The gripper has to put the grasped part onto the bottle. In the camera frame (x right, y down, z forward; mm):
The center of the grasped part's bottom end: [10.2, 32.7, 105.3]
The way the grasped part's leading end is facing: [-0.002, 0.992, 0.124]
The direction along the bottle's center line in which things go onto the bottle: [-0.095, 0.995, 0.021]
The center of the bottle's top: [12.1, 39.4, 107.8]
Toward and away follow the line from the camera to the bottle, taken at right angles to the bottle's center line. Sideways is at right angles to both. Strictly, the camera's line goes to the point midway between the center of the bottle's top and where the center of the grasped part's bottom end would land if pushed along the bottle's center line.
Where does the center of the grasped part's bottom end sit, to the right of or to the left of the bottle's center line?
left
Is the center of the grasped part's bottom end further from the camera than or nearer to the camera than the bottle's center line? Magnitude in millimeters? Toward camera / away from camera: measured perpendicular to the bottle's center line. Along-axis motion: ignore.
nearer, 2.7 mm
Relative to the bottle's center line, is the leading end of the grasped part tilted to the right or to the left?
right
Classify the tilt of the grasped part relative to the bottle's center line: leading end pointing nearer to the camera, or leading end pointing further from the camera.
further
